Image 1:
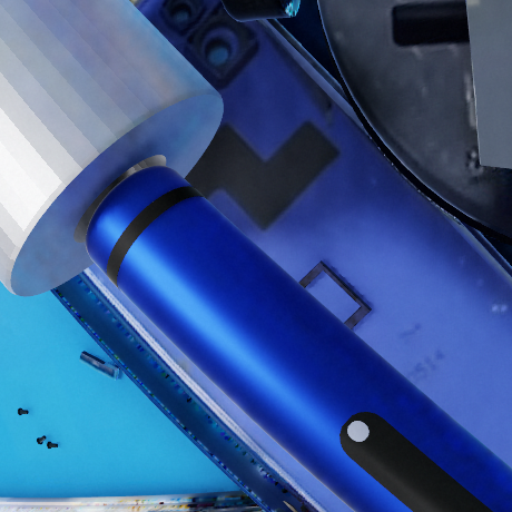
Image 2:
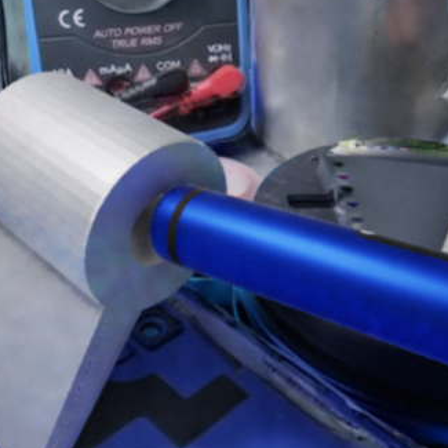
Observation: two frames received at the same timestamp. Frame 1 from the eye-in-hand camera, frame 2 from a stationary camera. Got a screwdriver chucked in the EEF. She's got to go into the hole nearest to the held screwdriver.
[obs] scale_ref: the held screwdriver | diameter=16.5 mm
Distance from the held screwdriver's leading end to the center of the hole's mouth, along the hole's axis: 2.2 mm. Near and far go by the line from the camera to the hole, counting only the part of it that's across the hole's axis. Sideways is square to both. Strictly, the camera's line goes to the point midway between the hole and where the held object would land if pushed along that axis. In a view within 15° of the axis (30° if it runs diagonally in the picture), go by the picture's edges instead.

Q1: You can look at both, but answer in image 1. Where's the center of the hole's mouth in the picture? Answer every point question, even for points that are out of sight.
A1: (120, 199)
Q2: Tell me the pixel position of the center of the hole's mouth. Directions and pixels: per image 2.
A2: (161, 229)
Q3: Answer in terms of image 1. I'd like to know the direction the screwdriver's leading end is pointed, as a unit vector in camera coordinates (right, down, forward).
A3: [-0.75, -0.64, 0.16]
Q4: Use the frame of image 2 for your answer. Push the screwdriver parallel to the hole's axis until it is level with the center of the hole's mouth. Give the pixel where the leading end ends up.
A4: (165, 216)
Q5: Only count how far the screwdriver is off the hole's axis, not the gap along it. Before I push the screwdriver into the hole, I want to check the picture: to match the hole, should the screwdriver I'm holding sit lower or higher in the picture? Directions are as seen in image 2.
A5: lower
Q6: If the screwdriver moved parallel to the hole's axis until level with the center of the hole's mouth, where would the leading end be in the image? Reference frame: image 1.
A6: (115, 195)
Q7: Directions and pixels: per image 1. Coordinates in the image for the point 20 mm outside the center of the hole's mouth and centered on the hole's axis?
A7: (217, 304)
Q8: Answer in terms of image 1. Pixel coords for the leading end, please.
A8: (126, 207)
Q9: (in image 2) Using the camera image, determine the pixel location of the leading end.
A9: (172, 221)
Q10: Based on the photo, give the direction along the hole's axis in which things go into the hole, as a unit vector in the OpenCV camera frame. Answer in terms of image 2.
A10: [-0.66, -0.38, 0.64]
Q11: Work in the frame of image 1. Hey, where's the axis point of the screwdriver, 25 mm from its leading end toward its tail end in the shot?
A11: (257, 334)
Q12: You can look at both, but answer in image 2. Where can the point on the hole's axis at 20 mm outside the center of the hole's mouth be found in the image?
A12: (230, 275)
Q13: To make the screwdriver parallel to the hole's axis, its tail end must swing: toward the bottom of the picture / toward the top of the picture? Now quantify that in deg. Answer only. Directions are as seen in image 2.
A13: 12° down
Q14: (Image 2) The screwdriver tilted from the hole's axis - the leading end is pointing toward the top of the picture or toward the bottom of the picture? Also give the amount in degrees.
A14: 12° down
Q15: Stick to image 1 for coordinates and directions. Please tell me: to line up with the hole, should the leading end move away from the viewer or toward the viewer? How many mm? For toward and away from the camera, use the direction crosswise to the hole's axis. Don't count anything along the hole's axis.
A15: 3 mm away
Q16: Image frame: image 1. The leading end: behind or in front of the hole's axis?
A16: in front
